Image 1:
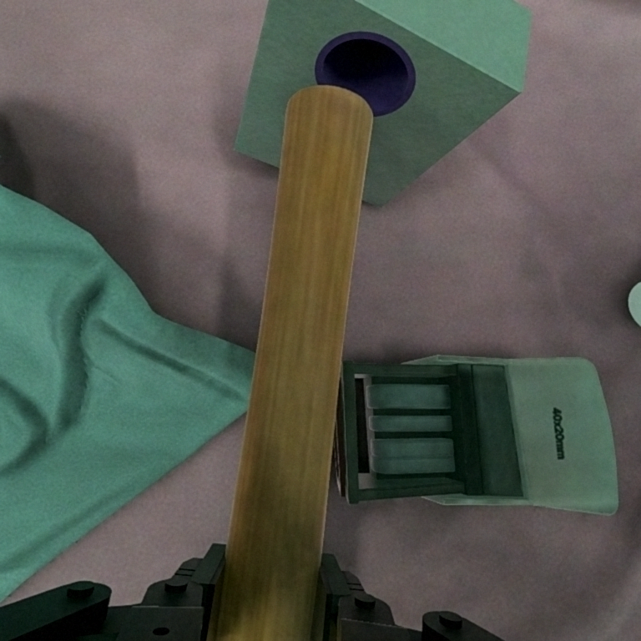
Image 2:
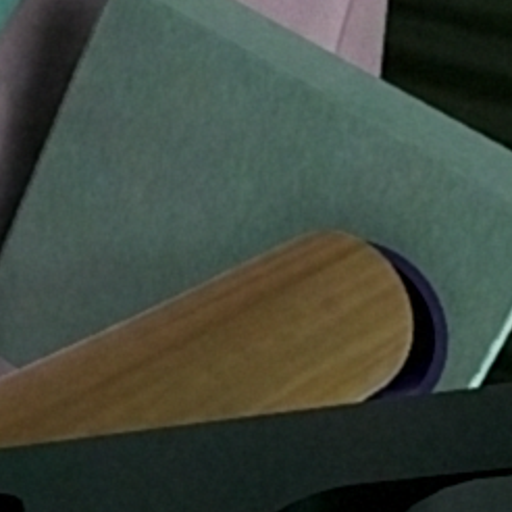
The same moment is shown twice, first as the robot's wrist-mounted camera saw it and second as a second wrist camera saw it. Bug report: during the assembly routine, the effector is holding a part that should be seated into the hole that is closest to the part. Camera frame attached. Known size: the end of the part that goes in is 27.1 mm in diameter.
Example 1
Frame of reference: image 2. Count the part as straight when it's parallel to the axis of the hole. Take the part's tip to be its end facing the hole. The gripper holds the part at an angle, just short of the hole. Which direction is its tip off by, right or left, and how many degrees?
Right, 11 degrees

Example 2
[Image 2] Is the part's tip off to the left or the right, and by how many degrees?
The right, 11°

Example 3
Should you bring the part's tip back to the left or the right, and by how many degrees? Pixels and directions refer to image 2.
The left, 11°

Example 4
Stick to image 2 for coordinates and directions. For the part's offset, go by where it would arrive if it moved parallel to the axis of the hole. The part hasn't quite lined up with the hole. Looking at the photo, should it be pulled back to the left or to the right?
It should be pulled back to the left.

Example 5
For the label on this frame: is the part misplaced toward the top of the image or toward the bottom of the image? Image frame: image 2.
Top

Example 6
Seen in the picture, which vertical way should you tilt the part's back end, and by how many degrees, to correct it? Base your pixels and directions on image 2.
Up, 3°
